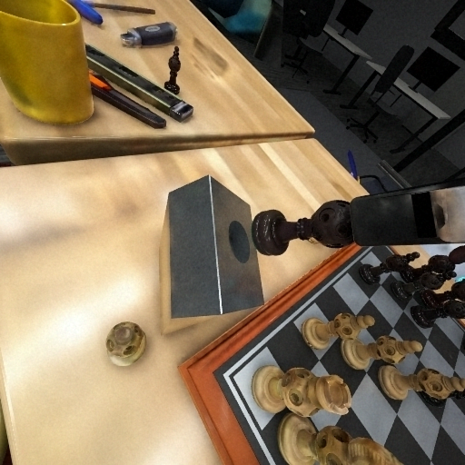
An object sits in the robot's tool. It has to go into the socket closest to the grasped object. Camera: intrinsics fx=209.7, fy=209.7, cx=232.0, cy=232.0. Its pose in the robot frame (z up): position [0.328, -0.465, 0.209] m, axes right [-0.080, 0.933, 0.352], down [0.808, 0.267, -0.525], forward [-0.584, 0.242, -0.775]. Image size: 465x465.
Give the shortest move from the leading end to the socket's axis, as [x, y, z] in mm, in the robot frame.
[1.9, -0.4, 0.3]
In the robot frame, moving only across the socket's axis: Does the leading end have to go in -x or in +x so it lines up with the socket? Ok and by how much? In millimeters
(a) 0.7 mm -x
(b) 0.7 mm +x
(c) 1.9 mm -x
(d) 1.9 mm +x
d
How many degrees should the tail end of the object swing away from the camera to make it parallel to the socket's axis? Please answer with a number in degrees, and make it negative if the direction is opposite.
17
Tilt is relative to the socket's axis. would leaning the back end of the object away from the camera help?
yes
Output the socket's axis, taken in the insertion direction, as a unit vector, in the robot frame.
[0.00, -0.63, -0.78]
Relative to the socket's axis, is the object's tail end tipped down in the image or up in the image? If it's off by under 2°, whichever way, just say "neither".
down
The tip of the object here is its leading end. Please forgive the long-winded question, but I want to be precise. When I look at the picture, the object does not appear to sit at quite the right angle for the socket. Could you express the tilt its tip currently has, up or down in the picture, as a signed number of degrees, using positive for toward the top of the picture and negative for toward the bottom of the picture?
+6°
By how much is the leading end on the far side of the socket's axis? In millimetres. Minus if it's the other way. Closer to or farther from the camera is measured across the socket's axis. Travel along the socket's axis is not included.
1.6
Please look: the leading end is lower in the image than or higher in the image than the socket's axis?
higher
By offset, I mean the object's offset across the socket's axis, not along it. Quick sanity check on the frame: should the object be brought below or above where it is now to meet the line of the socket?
Below
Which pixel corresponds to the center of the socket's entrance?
(240, 241)
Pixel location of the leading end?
(264, 233)
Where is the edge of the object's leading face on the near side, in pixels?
(250, 236)
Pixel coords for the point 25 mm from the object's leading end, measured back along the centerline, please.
(298, 229)
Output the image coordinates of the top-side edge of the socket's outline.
(234, 220)
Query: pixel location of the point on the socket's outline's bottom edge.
(245, 263)
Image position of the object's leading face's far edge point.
(276, 231)
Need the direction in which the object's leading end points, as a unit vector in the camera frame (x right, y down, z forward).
[-0.71, 0.10, 0.70]
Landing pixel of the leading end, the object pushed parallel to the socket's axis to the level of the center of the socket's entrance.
(240, 239)
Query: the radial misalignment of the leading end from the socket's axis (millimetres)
2.0
